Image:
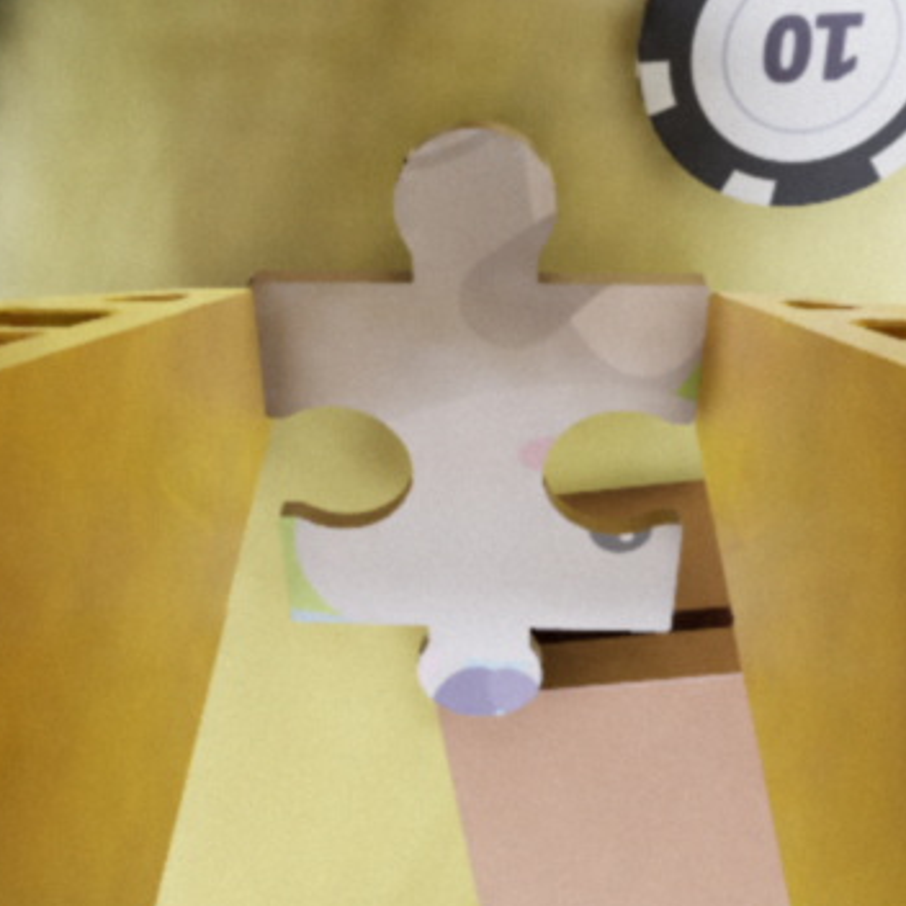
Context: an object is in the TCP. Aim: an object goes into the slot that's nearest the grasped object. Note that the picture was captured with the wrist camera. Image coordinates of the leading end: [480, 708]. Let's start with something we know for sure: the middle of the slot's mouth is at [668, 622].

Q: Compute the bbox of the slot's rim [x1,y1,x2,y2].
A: [501, 596, 843, 647]
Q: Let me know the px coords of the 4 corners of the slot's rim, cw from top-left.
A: [501, 627], [834, 596], [843, 616], [502, 647]
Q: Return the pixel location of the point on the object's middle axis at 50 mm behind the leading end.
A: [476, 337]
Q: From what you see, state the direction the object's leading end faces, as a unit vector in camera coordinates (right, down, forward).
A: [0.02, 0.88, 0.47]
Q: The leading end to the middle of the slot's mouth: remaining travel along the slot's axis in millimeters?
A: 1.8 mm
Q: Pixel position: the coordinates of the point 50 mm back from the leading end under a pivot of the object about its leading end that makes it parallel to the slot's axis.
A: [410, 341]
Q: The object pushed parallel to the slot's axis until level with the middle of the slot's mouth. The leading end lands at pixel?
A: [482, 718]
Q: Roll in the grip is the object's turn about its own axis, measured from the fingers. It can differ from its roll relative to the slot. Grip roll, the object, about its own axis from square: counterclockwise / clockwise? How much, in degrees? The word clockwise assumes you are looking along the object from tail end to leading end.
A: Clockwise, 1 deg
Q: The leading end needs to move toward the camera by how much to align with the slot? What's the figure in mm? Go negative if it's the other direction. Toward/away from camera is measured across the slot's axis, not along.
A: -12.2
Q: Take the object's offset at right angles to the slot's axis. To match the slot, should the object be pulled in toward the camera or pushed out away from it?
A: Pushed out
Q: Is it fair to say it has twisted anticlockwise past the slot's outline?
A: No
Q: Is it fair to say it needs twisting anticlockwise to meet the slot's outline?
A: Yes
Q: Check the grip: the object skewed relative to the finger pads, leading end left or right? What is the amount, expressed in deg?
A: Right, 1 deg
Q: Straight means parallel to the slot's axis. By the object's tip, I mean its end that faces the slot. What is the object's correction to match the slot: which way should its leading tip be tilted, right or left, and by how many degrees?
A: Right, 7 degrees
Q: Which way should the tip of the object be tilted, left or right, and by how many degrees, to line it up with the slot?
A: Right, 7 degrees
